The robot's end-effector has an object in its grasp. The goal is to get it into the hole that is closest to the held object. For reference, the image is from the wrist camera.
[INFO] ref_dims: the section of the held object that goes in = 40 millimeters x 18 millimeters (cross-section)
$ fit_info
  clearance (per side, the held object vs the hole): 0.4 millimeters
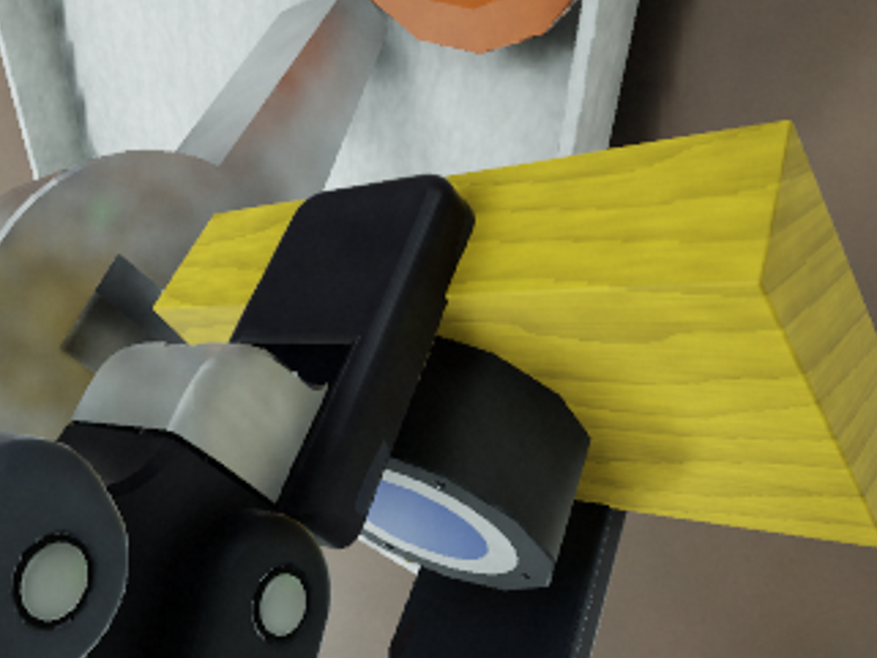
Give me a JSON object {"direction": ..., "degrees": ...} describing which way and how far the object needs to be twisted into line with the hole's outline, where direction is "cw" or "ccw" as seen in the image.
{"direction": "ccw", "degrees": 3}
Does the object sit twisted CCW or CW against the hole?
It sits twisted 3° CW.
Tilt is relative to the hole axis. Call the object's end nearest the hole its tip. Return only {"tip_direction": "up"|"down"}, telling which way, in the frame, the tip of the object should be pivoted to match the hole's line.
{"tip_direction": "down"}
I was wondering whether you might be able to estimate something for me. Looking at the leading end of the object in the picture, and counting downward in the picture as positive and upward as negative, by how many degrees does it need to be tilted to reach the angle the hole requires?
+2°
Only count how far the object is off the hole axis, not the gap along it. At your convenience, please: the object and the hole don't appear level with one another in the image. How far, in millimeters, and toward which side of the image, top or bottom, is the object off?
Toward the top, 3.5 mm
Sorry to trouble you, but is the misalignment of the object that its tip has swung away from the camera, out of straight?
No
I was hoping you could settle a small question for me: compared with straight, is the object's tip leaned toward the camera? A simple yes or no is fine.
Yes
